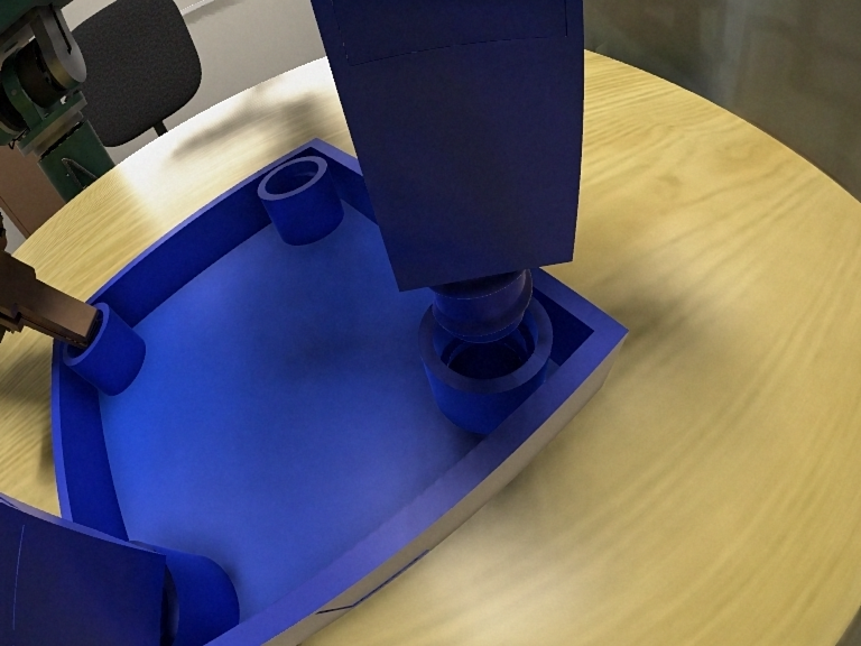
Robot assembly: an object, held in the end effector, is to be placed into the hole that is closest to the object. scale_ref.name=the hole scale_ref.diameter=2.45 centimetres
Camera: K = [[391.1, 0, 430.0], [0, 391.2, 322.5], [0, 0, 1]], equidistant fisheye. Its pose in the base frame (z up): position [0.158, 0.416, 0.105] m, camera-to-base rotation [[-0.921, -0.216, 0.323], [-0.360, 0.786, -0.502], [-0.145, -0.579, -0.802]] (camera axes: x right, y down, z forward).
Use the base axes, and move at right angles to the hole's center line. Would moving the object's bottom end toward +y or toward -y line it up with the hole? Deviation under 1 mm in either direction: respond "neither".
+y
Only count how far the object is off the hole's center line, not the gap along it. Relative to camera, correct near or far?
Near
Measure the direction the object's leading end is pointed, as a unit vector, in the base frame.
[-0.04, 0.05, -1.00]
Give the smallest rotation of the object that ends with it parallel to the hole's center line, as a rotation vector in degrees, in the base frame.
[-3, -2, 0]
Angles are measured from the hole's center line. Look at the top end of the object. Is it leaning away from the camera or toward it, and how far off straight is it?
Away from the camera, 4 degrees
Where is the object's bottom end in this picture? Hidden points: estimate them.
(481,309)
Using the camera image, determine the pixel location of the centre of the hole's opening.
(485,332)
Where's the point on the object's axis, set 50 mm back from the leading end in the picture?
(454,98)
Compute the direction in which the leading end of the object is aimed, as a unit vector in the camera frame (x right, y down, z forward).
[0.16, 0.63, 0.76]
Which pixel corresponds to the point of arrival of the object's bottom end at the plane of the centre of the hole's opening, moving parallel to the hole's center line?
(481,314)
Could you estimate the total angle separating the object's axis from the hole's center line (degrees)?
4 degrees
